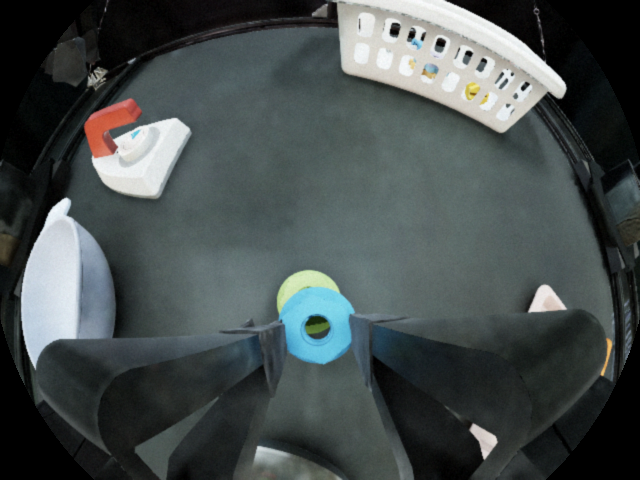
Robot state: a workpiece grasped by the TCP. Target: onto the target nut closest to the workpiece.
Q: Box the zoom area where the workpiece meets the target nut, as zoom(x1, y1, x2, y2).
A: zoom(240, 290, 400, 450)
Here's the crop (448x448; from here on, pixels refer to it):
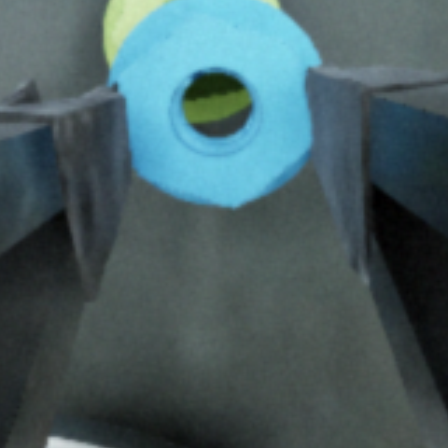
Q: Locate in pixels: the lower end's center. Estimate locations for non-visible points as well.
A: (217, 99)
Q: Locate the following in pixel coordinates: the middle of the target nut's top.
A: (192, 26)
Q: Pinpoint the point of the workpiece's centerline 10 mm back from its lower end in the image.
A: (216, 109)
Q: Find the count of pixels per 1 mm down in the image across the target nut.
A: 5.8
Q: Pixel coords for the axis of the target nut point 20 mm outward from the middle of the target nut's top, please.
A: (189, 11)
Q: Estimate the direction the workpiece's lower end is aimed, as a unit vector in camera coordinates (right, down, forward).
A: [0.01, 0.23, 0.97]
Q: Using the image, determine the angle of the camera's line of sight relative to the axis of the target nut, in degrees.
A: 6°
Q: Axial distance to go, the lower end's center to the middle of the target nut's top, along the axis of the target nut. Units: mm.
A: Can't tell exactly when looking along the axis: roughly 5 to 17 mm. A side view would settle it.
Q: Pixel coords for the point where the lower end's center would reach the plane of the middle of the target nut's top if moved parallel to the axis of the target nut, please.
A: (216, 99)
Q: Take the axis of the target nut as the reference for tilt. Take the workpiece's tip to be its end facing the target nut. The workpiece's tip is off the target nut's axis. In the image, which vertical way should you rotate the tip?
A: Down
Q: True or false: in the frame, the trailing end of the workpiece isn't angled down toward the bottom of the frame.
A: False
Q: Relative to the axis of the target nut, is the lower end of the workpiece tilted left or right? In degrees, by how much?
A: right, 2°
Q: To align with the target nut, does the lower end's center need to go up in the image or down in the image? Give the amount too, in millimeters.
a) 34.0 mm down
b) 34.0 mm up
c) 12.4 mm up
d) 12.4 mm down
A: c
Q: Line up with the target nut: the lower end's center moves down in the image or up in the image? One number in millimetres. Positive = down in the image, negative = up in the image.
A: -12.4
